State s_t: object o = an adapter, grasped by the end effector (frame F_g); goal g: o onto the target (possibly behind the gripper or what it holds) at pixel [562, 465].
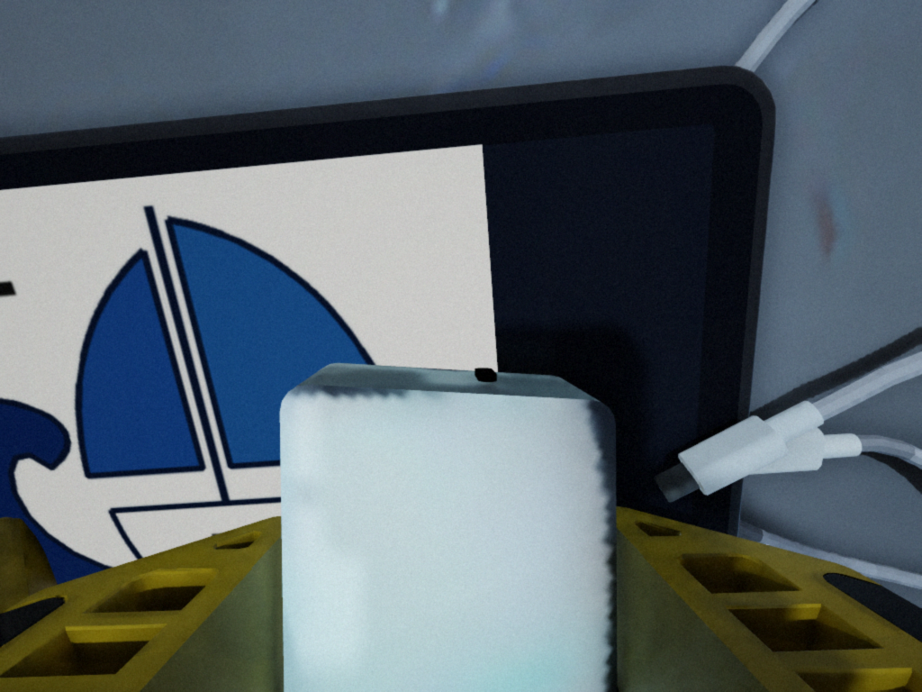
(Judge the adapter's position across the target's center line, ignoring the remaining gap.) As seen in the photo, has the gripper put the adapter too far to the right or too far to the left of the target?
It has put it too far to the left.
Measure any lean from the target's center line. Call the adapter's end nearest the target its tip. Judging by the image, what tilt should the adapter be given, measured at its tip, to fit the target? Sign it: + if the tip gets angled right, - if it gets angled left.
6°
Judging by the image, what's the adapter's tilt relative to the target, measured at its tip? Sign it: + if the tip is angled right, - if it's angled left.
-6°
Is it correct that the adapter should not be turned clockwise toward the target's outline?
Yes
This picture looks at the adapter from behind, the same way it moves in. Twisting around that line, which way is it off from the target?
Clockwise.
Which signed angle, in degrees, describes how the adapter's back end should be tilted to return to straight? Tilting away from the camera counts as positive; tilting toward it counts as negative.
+11°
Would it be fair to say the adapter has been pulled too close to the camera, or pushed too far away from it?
pulled
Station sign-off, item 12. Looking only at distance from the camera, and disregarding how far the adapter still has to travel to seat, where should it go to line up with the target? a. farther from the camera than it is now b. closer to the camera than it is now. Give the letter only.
a
